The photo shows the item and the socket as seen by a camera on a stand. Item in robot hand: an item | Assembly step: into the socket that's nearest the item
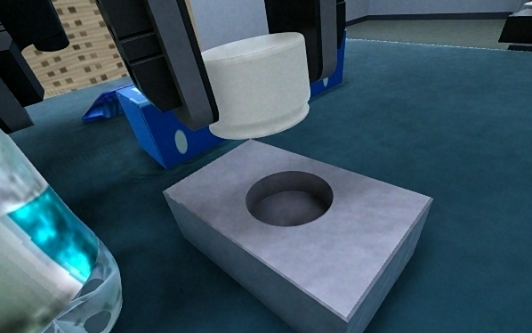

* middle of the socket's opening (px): (288, 195)
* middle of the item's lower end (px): (258, 117)
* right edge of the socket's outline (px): (332, 190)
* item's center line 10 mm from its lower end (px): (251, 81)
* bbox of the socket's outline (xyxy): [245, 170, 333, 226]
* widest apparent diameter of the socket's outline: 88 px
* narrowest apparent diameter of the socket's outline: 55 px
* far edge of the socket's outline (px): (284, 171)
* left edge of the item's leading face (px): (210, 126)
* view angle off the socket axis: 51°
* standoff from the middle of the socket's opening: 33 mm
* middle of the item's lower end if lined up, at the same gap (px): (280, 110)
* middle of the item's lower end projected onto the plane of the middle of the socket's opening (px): (270, 201)

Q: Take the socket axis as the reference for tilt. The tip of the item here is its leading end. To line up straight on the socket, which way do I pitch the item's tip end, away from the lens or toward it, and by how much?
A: Away from the lens, 2°

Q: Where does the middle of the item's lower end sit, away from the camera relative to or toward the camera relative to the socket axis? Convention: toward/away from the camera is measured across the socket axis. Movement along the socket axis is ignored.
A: toward

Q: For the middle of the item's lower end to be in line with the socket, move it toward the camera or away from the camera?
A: away
